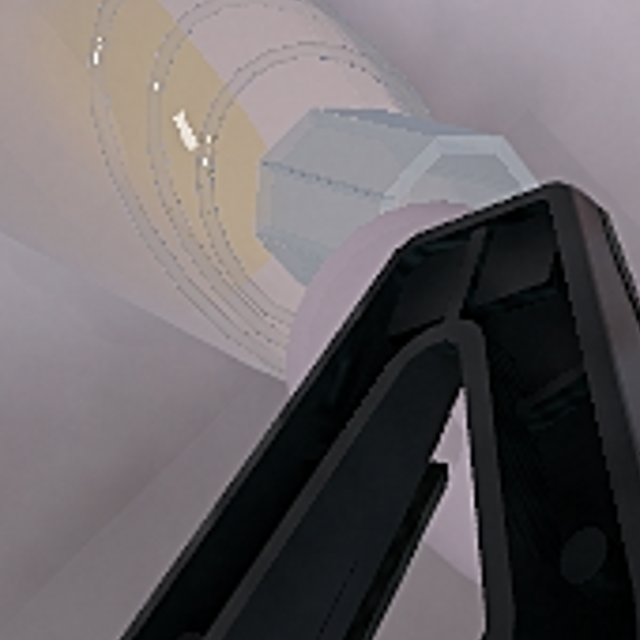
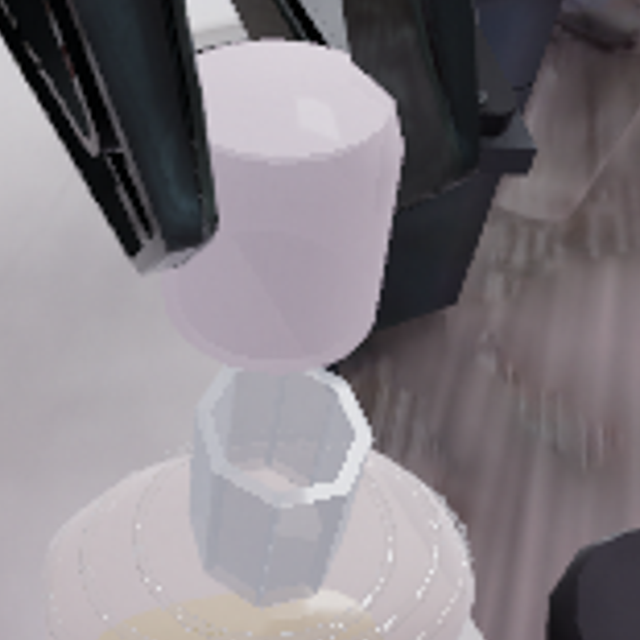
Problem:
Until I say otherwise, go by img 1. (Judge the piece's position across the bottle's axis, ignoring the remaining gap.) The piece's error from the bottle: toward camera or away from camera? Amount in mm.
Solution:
Toward camera, 5.5 mm.

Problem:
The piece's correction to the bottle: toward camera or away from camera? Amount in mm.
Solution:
Away from camera, 5.5 mm.

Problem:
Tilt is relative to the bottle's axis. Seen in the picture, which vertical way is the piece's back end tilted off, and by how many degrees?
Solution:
Down, 5.4°

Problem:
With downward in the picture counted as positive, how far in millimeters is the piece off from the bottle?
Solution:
+8.7 mm

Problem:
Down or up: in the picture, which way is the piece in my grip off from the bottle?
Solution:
down

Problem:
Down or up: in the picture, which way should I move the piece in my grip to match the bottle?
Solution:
up
